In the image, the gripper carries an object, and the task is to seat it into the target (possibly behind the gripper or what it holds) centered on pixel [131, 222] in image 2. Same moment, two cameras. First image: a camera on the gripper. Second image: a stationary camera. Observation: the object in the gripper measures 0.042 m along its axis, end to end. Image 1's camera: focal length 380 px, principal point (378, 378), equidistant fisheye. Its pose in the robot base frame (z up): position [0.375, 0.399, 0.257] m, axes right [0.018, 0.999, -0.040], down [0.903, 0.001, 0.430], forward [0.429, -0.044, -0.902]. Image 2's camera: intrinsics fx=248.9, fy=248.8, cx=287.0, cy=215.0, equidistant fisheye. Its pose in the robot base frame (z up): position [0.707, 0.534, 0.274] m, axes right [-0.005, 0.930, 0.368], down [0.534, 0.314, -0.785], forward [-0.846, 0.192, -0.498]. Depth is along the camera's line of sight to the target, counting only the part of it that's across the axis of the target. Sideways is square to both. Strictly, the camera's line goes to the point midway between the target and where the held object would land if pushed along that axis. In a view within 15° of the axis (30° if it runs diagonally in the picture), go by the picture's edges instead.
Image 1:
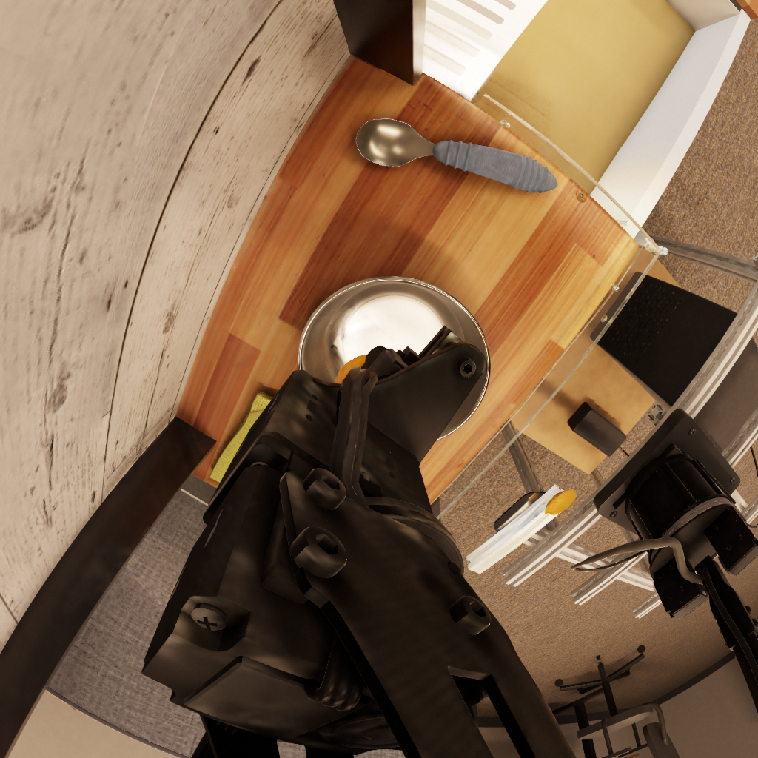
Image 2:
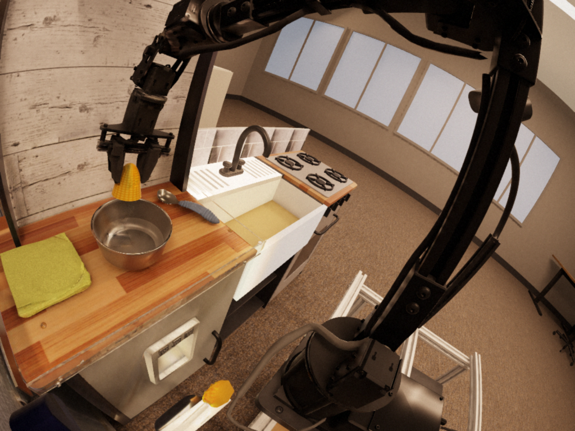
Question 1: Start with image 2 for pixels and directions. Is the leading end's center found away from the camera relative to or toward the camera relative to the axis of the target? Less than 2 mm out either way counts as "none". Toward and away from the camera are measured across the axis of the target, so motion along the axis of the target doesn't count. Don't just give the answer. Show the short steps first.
Image 2: leading end at (126, 194), target at (131, 222)
Image 1: leading end at (372, 393), target at (394, 371)
Let g be the gap along the axis, d the offset away from image 2's camera, and s the offset to the right in image 2
s ≈ -7.2 mm
In image 2 it looks 34.8 mm out along the axis: 0.77 g + 0.64 d + 0.01 s = 34.8
In image 1 it looks 11.2 mm out along the axis: 0.41 g - 0.78 d - 0.47 s = 11.2
Solving: g = 37.3 mm, d = 9.6 mm
Answer: away
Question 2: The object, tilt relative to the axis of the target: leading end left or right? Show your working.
Leading end at (126, 194)
30 mm back along its center line: (129, 172)
If it were straight, that would be at (127, 174)
The difference has a component of 2.3 px right
At about 0.77 px/mm, that's 2.3 / 0.77 = 3.0 mm
Its rear end leans asin(3.0 / 30) = 6° that way, so its leading end points left
Answer: left
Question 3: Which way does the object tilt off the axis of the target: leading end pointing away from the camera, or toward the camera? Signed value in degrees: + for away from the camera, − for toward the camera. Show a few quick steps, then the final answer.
If it were straight, the object would be seen about 56° from end-on
It's seen about 67° from end-on
Its rear end leans 67 - 56 = 11° away from the camera, so its leading end points toward the camera
Answer: -11
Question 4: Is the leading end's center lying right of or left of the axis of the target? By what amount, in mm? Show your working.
Leading end at (126, 194), target at (131, 222)
Gap along the axis ≈ 37.3 mm
Pushed straight in, it lands at (126, 217)
Its miss has a component of 5.0 px left
Scale that way ≈ 0.7 px/mm
Offset = 5.0 / 0.7 = 7.1 mm
Answer: left, 7.1 mm
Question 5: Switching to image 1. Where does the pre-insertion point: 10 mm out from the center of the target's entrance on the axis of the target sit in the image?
(394, 378)
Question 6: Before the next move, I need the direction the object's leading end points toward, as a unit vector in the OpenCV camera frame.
[0.05, -0.23, 0.97]
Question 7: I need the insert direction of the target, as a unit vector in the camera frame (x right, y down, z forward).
[0.04, -0.43, 0.90]
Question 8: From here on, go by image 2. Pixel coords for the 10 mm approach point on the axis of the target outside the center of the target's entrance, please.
(131, 216)
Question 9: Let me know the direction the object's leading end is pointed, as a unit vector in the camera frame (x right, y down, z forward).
[-0.35, 0.89, 0.31]
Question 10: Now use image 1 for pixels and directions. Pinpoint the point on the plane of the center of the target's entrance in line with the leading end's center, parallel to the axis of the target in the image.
(375, 364)
